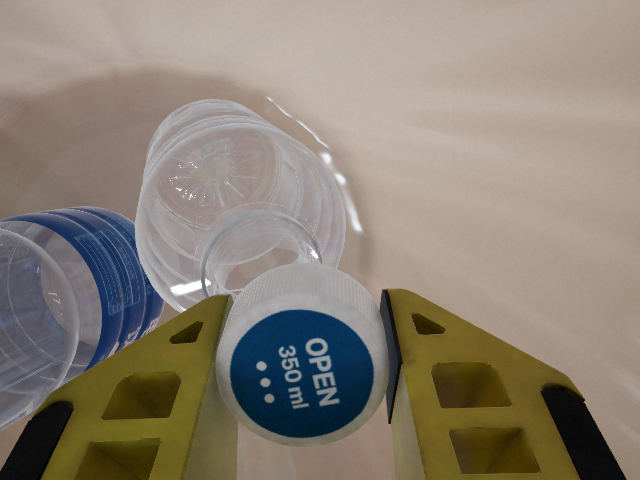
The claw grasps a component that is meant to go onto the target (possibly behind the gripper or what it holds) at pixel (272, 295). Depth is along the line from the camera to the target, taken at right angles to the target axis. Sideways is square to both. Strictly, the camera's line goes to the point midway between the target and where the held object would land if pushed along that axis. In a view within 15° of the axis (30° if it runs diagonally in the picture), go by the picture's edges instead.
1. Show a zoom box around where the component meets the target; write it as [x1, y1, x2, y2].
[170, 220, 420, 470]
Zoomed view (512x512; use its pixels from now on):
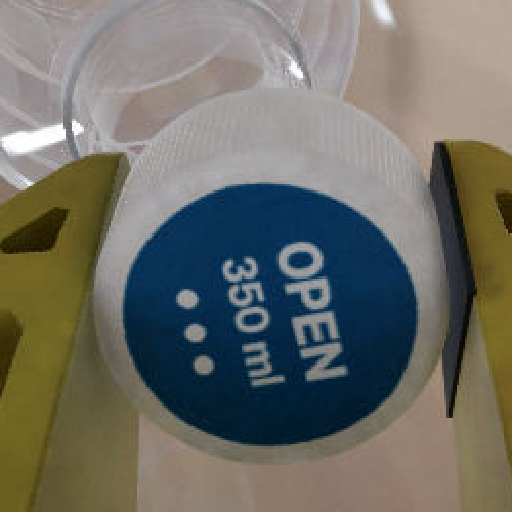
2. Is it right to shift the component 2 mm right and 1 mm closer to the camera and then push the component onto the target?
No. That move goes the wrong way. Tilt the component's tail end 14° right and 7° farther from the camera, pivoting on its leading end. Shift the component 2 mm left and 1 mm closer to the camera. Then slide it straight on.
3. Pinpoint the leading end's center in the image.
(277, 238)
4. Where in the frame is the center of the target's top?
(210, 153)
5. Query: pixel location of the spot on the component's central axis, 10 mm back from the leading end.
(272, 291)
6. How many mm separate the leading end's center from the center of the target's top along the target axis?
20 mm
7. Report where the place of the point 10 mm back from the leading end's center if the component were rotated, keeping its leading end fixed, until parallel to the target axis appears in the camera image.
(303, 291)
